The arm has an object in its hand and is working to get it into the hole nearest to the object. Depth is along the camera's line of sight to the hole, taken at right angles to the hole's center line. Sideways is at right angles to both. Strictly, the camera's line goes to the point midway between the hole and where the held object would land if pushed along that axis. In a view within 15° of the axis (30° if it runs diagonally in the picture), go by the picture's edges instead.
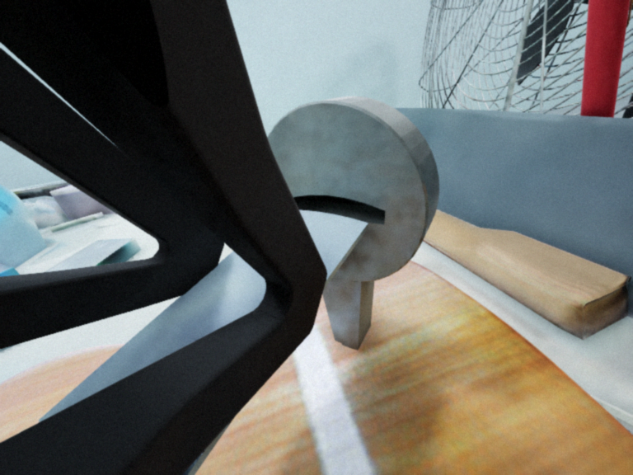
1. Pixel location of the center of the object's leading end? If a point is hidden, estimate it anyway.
(320, 216)
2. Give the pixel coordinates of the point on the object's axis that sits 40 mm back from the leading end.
(233, 307)
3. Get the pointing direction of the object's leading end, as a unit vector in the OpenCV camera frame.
[0.52, -0.59, 0.61]
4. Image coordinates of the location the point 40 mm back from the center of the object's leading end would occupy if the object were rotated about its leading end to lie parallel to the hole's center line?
(226, 290)
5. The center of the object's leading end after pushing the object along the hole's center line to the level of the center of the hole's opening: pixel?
(322, 214)
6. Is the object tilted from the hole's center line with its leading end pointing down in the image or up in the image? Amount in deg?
Up, 6 degrees
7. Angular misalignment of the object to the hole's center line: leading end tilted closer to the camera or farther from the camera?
Closer
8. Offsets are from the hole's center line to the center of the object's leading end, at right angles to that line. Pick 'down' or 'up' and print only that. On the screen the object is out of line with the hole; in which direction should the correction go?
up
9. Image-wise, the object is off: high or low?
Low
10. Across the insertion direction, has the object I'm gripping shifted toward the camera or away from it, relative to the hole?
It has shifted away from the camera.
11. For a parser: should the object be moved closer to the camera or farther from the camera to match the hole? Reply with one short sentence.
It should be moved closer to the camera.
